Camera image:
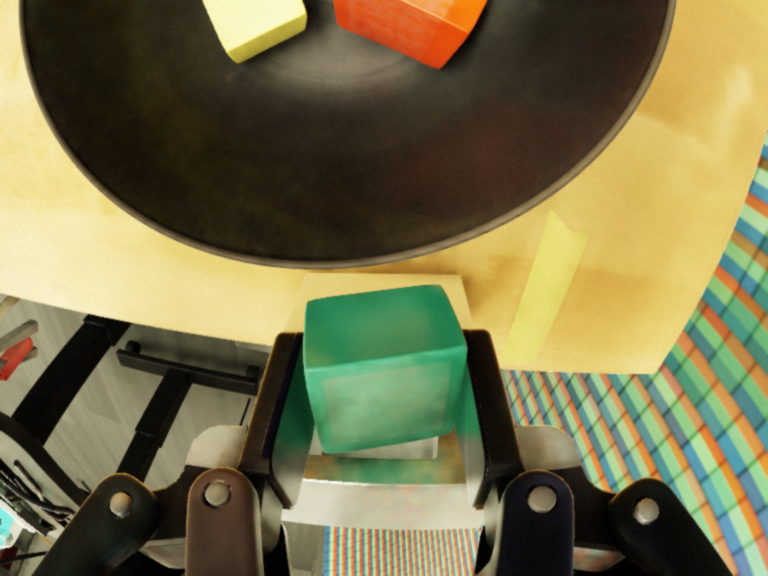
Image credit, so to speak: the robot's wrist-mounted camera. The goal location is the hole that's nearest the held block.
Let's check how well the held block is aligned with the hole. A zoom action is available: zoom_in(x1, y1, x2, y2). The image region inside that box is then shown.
zoom_in(210, 240, 520, 550)
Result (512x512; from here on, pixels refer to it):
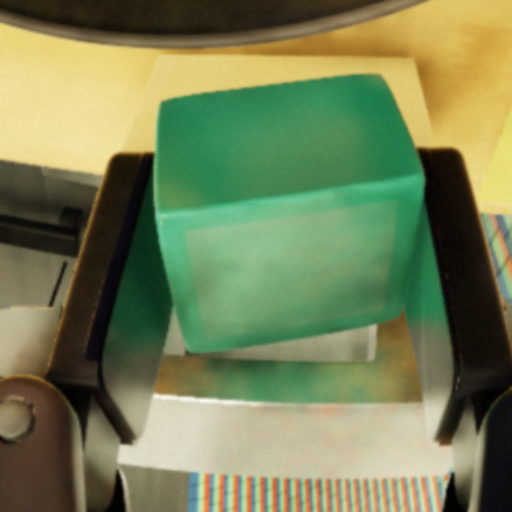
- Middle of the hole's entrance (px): (273, 298)
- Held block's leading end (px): (287, 286)
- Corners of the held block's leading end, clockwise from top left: (177, 249), (369, 221), (409, 322), (188, 360)
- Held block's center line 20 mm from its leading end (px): (287, 203)
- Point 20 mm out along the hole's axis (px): (270, 219)
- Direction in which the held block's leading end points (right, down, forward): [0.00, 0.83, 0.55]
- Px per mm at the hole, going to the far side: 4.6
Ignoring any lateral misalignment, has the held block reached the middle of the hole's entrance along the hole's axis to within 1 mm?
No
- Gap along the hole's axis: 3.4 mm
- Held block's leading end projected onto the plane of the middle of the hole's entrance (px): (287, 298)
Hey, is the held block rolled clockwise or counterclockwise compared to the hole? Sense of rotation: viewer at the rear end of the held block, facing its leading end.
Counterclockwise
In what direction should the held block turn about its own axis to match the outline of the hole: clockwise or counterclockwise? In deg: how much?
Clockwise, 13.7°
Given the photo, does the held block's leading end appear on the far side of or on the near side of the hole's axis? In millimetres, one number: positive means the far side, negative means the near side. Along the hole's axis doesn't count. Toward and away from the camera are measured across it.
0.0
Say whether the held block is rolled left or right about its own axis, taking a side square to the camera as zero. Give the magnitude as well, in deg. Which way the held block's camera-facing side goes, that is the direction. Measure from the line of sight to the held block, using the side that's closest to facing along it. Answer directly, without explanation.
Right, 11.1°
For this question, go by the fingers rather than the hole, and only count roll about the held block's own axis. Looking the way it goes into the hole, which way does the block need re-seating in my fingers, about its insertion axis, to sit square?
Clockwise
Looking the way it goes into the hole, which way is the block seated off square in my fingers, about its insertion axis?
Counterclockwise
